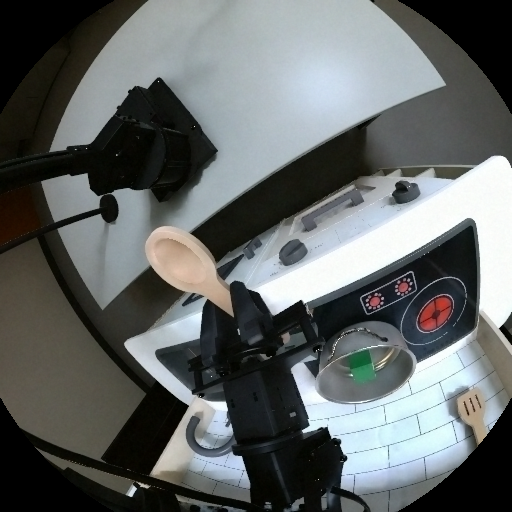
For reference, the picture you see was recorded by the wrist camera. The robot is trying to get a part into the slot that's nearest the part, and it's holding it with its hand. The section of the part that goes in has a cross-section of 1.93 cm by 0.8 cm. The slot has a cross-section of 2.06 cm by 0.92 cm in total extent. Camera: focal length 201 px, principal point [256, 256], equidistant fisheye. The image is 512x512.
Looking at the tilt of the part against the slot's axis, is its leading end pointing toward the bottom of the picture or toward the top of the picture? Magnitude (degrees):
3 degrees down
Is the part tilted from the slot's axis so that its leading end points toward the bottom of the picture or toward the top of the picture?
Down
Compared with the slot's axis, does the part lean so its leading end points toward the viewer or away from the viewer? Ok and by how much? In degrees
3 degrees toward
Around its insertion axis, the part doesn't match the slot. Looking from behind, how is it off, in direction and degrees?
Counter-clockwise by 17°
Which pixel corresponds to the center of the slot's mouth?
[285, 345]
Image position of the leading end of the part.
[284, 340]
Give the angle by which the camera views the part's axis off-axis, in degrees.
38
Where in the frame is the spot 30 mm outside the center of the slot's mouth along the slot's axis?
[269, 335]
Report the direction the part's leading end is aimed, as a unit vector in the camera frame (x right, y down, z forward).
[0.60, 0.63, 0.49]
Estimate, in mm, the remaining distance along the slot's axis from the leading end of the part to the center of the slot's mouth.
9.7 mm
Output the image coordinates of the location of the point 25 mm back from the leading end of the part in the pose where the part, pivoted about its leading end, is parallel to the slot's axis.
[270, 332]
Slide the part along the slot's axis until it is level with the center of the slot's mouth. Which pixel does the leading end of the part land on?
[289, 343]
